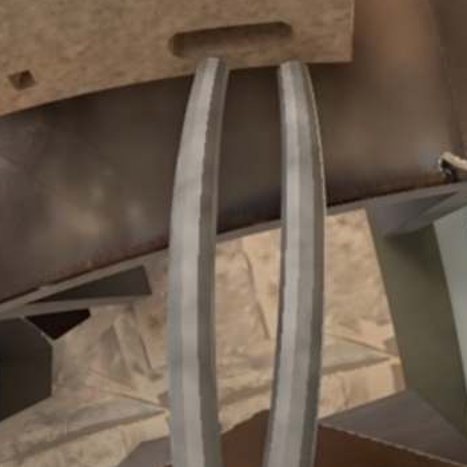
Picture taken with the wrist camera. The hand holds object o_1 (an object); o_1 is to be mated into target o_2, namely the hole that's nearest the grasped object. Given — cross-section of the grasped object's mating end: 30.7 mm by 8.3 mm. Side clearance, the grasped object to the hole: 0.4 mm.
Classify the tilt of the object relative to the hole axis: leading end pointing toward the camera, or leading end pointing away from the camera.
Toward
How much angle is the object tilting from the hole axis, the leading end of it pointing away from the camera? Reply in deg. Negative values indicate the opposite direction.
-7
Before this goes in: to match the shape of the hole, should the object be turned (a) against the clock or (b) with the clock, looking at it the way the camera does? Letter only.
a
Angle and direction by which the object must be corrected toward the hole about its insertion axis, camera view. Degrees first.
8° counterclockwise
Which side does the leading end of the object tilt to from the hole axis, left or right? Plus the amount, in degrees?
Right, 4°
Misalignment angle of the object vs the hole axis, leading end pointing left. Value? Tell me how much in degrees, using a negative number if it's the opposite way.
-4
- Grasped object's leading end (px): x=253, y=67
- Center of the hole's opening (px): x=231, y=39
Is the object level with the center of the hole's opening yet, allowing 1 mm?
No
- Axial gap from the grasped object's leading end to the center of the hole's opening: 11 mm
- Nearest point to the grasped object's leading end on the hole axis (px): x=232, y=67
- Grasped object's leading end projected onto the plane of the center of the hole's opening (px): x=251, y=38
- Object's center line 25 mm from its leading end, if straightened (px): x=258, y=141
